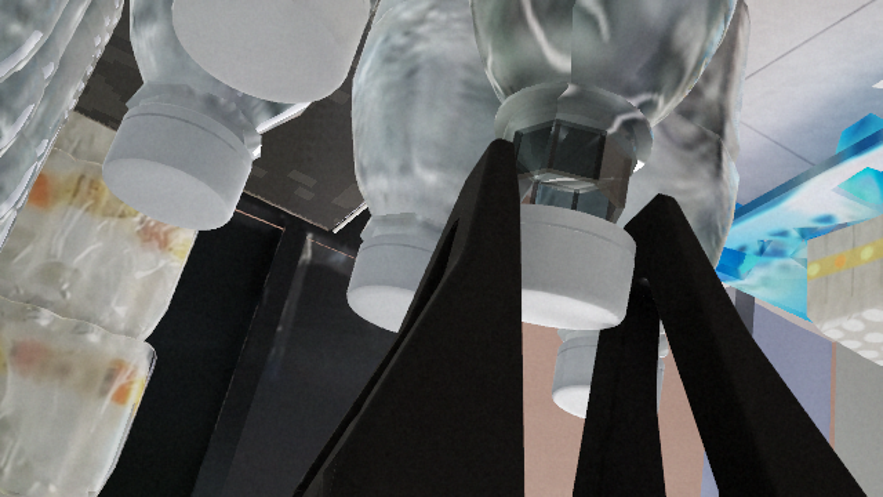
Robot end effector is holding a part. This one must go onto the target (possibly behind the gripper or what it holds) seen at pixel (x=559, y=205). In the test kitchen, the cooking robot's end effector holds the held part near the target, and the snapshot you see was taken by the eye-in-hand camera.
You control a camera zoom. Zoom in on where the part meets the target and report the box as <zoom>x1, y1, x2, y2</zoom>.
<zoom>440, 110, 690, 360</zoom>
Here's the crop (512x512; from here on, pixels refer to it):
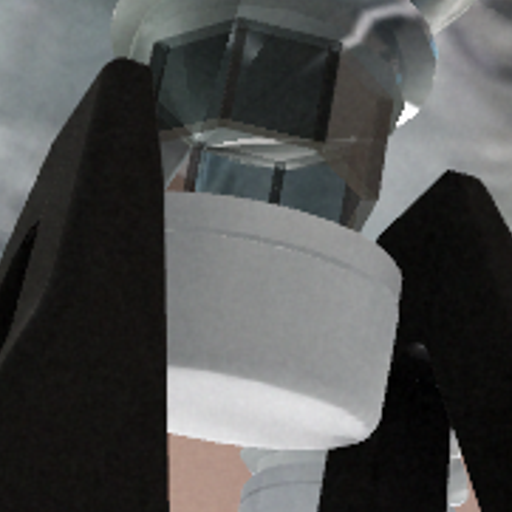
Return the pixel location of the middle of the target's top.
[244, 195]
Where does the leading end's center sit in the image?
[235, 249]
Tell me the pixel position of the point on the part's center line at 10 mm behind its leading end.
[215, 360]
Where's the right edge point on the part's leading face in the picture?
[401, 279]
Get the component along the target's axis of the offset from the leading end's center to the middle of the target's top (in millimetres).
6.6
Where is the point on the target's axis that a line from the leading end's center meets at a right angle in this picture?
[233, 258]
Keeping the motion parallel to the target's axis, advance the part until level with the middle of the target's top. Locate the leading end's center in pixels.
[247, 186]
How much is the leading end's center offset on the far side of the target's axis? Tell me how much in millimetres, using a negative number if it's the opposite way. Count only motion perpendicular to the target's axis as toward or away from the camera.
-1.6
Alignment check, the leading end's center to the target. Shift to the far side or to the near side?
far side
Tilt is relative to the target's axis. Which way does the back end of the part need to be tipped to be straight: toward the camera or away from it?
The back end needs to be tipped toward the camera.
